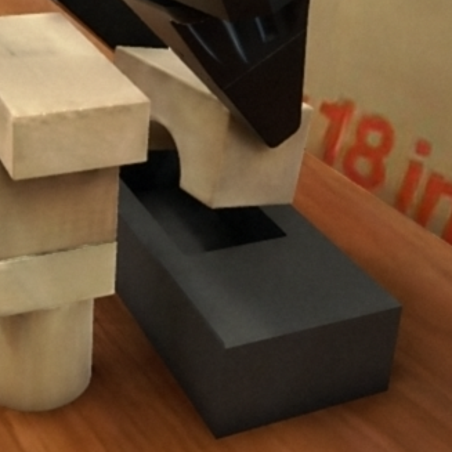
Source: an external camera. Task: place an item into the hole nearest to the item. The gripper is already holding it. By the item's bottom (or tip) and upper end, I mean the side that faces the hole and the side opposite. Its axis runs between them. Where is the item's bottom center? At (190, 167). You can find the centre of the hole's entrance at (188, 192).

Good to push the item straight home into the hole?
Not yet. Swing the item's upper end 7 degrees left and 9 degrees closer to the camera, pivoting on its bottom. Twist it 8 degrees clockwise, as seen from its upper end. Then guide it straight in.
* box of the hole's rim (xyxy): [100, 142, 288, 256]
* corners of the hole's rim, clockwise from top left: (100, 154), (190, 142), (288, 236), (185, 256)
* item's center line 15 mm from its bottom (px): (200, 119)
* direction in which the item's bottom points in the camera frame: [-0.19, 0.96, 0.20]
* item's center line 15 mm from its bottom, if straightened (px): (194, 121)
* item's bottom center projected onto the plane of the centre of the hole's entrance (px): (189, 192)
